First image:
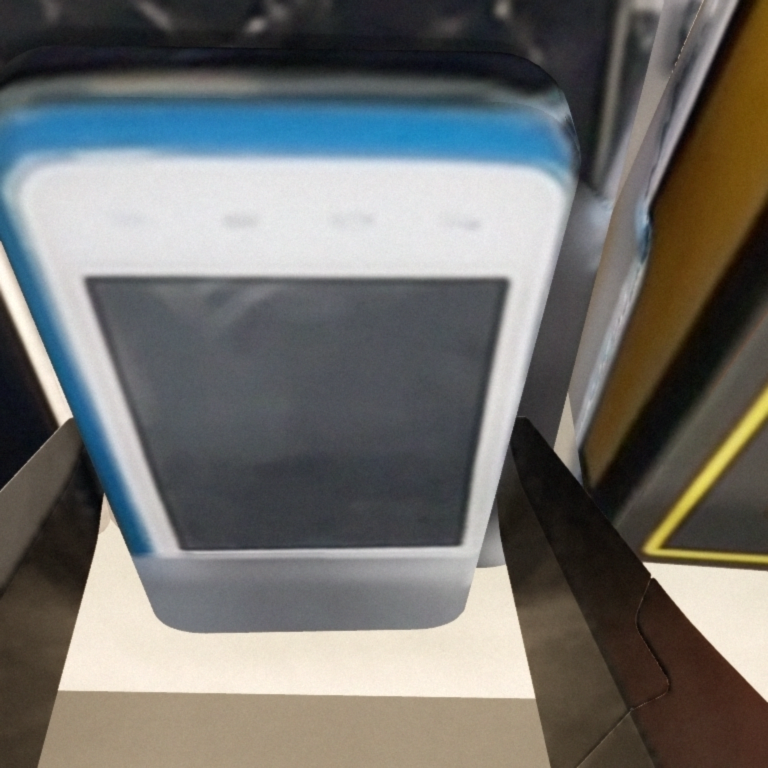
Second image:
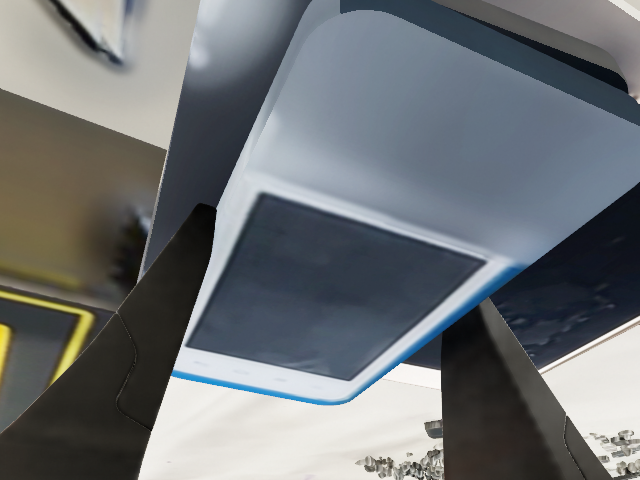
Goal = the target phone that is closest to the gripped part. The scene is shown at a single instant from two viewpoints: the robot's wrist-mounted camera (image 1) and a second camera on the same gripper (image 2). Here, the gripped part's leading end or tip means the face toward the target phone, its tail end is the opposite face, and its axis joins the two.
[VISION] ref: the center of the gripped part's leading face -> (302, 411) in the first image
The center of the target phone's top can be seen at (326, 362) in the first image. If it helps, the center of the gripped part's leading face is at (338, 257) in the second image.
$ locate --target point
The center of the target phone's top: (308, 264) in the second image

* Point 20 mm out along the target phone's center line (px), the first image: (319, 475)
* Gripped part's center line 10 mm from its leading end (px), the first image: (300, 465)
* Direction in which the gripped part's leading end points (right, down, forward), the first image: [-0.03, -0.78, 0.62]
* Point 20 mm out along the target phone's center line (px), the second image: (308, 337)
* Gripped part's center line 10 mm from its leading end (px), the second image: (338, 293)
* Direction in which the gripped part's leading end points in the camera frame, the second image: [0.03, -0.79, 0.62]
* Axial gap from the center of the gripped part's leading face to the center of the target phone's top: 0.0026 m
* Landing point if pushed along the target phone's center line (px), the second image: (338, 247)
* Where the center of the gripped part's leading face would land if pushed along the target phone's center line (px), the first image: (303, 398)

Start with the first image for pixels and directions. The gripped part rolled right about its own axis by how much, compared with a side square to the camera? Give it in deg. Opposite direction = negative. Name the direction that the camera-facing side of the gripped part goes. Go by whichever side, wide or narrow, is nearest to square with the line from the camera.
-3

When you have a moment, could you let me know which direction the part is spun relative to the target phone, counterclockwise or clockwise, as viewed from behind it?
Clockwise

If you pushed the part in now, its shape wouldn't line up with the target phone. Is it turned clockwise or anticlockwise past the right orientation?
It's turned clockwise past it.

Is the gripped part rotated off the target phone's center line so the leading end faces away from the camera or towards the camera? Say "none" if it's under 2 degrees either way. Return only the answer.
none

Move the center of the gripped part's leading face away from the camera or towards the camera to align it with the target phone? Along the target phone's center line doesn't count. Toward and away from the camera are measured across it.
Towards

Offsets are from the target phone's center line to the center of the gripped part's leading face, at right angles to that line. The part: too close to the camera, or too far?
Too far

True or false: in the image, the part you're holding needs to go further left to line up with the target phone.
False

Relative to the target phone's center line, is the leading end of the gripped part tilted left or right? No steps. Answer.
Left

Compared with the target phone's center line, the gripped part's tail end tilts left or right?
Right
